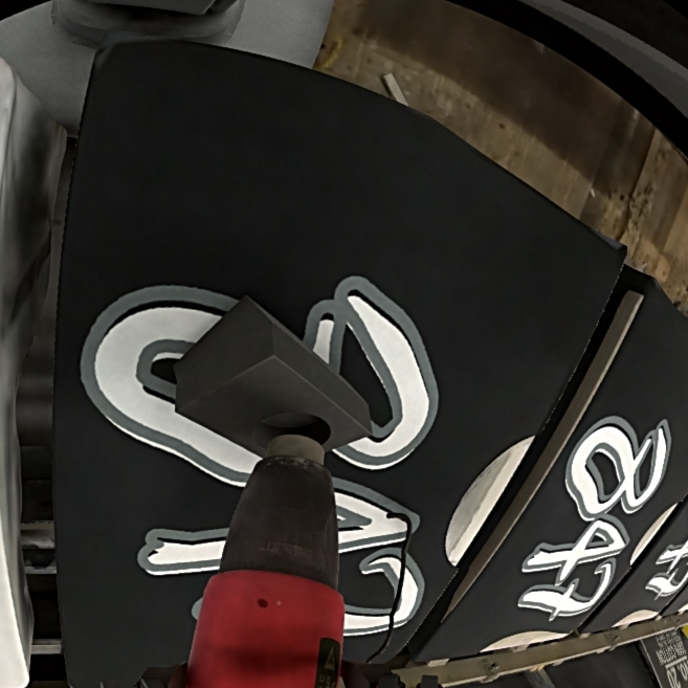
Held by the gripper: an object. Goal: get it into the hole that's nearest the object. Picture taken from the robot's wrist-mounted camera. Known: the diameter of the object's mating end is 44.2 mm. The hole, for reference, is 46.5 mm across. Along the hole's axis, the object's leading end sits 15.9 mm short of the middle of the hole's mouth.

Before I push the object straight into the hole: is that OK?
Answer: No. Swing the object's back end 10° to the right, pivoting on its leading end. Move the object 1.9 mm to the left and 9.9 mm away from the viewer. Then guide it straight in.
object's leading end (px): (296, 448)
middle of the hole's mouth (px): (291, 434)
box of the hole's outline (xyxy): [252, 412, 330, 453]
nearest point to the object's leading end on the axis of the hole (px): (293, 457)
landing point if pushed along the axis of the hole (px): (294, 425)
